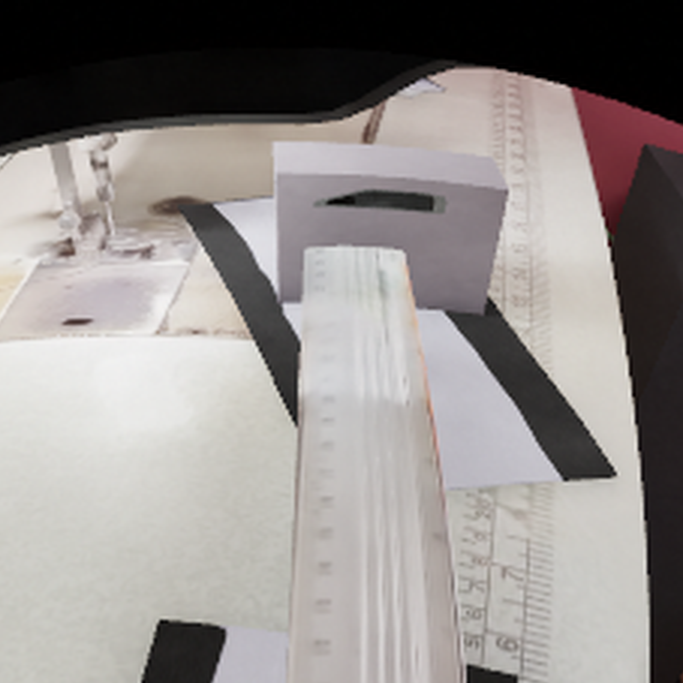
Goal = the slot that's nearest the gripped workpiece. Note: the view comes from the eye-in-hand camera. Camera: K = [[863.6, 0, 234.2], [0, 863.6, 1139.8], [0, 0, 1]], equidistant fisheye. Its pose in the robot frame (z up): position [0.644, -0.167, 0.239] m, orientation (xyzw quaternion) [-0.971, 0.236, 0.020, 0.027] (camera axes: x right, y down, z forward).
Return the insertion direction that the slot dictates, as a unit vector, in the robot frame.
[0.47, 0.88, 0.00]
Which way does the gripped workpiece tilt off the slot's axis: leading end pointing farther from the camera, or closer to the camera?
Farther
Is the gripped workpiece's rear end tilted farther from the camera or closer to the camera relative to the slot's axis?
Closer
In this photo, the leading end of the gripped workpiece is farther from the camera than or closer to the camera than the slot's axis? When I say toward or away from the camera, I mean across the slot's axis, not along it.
Farther
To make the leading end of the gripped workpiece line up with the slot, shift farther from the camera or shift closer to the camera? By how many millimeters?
3 mm closer
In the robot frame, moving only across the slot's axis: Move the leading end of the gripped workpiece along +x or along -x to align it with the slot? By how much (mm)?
9 mm +x
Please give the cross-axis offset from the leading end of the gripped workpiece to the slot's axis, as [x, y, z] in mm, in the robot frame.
[9.1, -4.8, 5.3]
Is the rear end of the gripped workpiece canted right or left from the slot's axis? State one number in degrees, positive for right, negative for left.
-1
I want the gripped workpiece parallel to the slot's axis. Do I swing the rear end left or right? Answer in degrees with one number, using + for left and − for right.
-1
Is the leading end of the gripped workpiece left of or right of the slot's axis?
Left
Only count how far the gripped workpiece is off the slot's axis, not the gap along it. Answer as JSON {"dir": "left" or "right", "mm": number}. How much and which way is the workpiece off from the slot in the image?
{"dir": "left", "mm": 11}
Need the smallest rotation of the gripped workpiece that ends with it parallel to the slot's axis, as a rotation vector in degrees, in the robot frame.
[6, -3, 3]
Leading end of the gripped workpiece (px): [354, 249]
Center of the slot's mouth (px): [380, 199]
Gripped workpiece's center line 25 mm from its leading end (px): [356, 278]
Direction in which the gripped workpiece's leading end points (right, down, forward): [0.06, -0.99, 0.15]
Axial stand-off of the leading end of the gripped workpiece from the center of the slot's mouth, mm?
Unclear at this size: probably 9 to 43 mm. A closer look would help.
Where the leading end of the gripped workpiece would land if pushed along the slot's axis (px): [347, 210]
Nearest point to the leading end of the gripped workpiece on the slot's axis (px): [390, 237]
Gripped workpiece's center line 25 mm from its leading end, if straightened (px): [360, 285]
